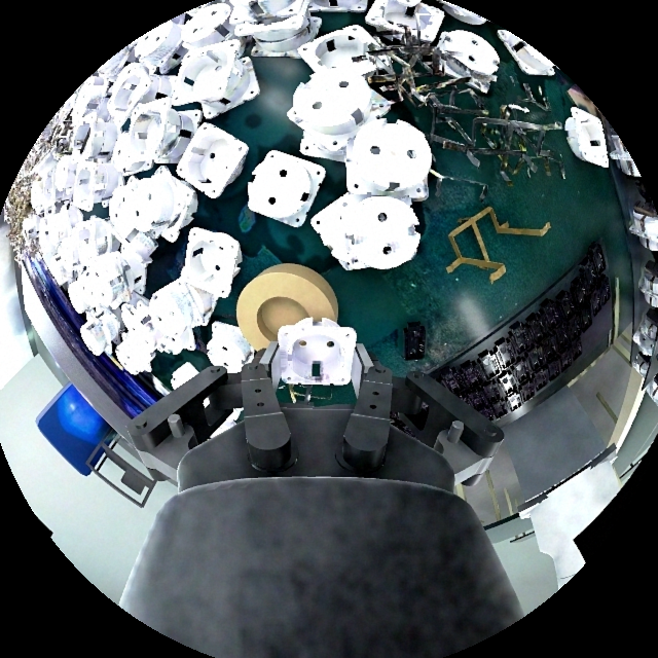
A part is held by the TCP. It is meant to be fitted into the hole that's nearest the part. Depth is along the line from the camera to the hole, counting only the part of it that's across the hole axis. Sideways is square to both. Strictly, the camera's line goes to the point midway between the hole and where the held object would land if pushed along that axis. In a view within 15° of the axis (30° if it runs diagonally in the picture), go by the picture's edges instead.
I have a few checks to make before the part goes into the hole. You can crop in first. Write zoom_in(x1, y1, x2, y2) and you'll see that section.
zoom_in(210, 230, 410, 430)
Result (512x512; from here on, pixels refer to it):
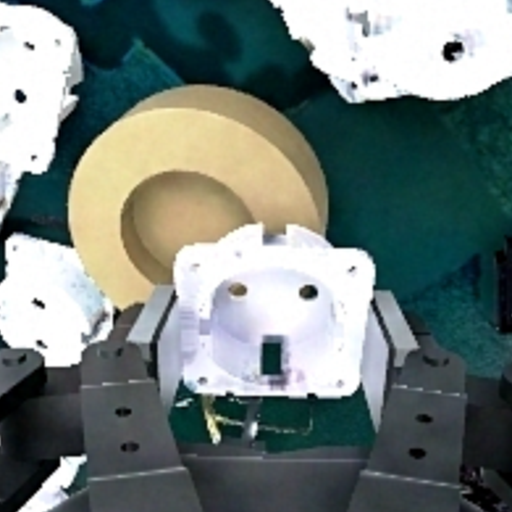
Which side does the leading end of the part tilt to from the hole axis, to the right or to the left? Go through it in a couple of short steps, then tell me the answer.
Leading end at (273, 289)
10 mm back along its center line: (273, 310)
If it were straight, that would be at (267, 310)
The difference has a component of 5.1 px to the right
At about 3.83 px/mm, that's 5.1 / 3.83 = 1.3 mm
Its rear end leans asin(1.3 / 10) = 7° that way, so its leading end points to the left
So: Left
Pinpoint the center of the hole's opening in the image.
(187, 238)
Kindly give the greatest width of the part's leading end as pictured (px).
150
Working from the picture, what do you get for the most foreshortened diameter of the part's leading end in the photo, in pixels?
126
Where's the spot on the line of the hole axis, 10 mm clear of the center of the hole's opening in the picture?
(177, 255)
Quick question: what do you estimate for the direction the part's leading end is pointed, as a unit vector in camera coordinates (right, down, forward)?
[-0.04, -0.50, 0.87]
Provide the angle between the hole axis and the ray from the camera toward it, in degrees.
34
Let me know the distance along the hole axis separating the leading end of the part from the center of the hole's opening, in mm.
10.4
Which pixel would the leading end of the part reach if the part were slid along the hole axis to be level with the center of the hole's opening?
(278, 269)
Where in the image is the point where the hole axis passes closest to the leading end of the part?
(177, 256)
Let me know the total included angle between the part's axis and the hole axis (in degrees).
9
